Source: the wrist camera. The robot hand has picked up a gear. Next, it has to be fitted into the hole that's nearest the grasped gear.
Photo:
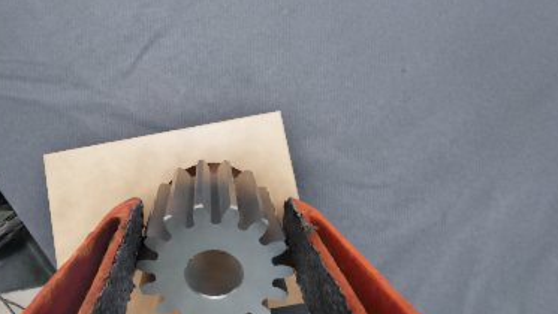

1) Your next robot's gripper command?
Tilt the gear's tail end 19° nearer to the camera, pivoting on its leading end. Move the gear 5.6 mm further from the camera. Then push it straight in.
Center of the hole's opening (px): [212, 220]
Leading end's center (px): [212, 213]
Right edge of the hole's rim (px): [270, 220]
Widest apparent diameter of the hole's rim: 118 px
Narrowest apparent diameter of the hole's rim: 113 px
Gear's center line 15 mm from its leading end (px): [213, 245]
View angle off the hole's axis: 18°
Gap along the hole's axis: 10.1 mm
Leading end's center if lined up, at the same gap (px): [212, 230]
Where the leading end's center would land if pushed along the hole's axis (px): [211, 205]
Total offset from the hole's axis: 5.6 mm
